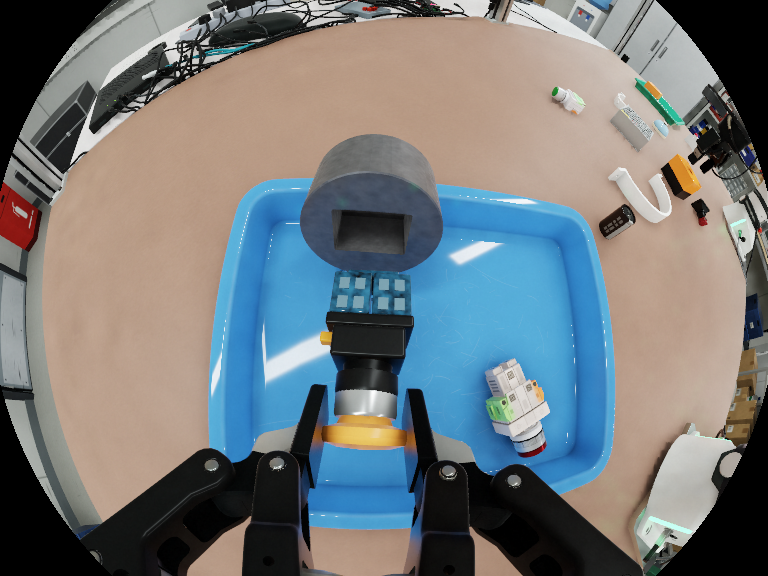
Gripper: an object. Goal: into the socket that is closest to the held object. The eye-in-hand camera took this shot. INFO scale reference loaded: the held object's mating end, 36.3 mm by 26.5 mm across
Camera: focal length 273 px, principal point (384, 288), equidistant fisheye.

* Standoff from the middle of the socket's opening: 22.6 mm
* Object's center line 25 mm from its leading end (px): (370, 324)
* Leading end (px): (373, 279)
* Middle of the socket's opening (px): (370, 233)
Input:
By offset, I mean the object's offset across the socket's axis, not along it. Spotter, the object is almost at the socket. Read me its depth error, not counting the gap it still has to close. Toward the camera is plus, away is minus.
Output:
-9.7 mm
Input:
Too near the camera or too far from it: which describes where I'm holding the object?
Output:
Too far from it.
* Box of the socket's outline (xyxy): [331, 209, 412, 254]
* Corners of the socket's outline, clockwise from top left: (331, 209), (412, 215), (404, 254), (334, 249)
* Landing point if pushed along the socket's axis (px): (375, 246)
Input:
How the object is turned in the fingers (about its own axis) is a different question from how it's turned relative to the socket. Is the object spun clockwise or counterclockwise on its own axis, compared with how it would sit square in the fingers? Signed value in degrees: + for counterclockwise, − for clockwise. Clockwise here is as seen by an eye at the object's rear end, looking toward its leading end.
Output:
2
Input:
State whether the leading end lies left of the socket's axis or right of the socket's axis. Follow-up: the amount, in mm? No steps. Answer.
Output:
3.2 mm right
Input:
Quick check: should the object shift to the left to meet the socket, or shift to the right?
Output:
It should shift to the left.
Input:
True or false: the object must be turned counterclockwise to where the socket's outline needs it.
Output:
False
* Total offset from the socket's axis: 10.2 mm
